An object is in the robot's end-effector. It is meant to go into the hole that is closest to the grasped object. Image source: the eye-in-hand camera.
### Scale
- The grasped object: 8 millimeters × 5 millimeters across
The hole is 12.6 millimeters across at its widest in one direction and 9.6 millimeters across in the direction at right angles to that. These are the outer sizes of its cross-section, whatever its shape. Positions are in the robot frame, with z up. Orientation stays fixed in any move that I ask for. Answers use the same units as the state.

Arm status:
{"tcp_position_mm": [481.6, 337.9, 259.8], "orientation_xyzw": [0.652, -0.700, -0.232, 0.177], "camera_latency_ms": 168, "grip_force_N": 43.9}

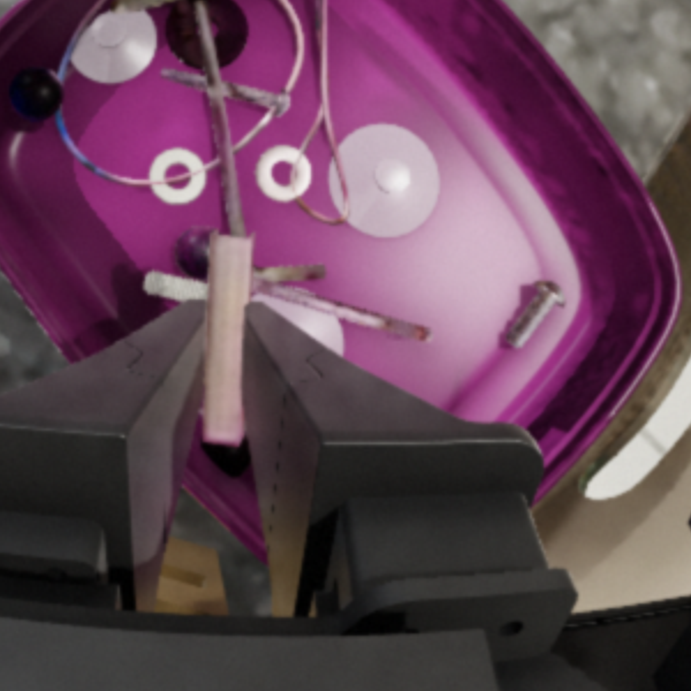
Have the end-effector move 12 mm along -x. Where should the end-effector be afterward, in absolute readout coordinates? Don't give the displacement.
[469.6, 337.9, 259.8]
